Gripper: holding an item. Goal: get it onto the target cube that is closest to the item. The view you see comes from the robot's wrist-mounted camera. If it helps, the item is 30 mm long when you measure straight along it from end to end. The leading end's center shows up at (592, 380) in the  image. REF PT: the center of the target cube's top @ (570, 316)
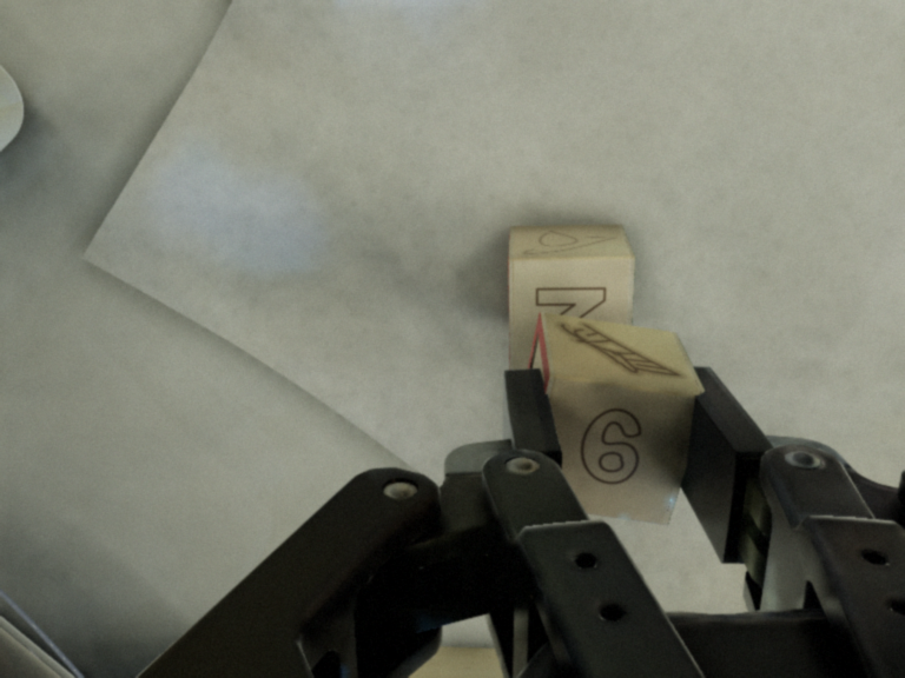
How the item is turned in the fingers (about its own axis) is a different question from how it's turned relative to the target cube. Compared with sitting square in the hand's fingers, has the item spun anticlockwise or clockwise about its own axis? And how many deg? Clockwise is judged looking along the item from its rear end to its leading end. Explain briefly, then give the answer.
Across its leading end, its midline runs from (526, 371) to (658, 390)
Square in the fingers, that would run from (525, 380) to (659, 381)
So it's rolled about 9° clockwise
Answer: clockwise, 9°

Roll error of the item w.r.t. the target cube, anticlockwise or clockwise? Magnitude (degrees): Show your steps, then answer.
Across its leading end, its midline runs from (526, 371) to (658, 390)
Matched to the target cube, that would run from (525, 382) to (660, 379)
So it's rolled about 11° clockwise
Answer: clockwise, 11°

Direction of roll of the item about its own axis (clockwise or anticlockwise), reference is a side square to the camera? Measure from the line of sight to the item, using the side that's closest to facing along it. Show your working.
Across its leading end, its midline runs from (526, 371) to (658, 390)
Square to the camera, that would run from (527, 396) to (659, 365)
So it's rolled about 25° clockwise
Answer: clockwise

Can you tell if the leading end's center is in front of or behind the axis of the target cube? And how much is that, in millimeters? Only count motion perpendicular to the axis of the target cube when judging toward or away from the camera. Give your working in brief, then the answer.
Leading end at (592, 380), target cube at (570, 316)
Gap along the axis ≈ 20.3 mm
Pushed straight on, it lands at (586, 344)
Its miss has a component of 30.3 px away from the viewer
Scale that way ≈ 3.79 px/mm
Offset = 30.3 / 3.79 = 8.0 mm
Answer: behind, 8.0 mm

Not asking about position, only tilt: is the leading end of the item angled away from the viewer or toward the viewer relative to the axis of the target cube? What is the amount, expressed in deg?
toward, 2°

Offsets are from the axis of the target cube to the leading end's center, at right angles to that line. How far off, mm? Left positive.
-2.7 mm

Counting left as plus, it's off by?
-2.7 mm

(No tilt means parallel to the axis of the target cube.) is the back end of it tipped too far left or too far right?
right
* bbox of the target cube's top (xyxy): [507, 256, 636, 372]
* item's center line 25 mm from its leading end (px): (607, 441)
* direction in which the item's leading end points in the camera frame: [0.04, -0.42, 0.91]
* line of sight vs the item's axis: 29°
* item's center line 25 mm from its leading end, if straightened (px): (602, 437)
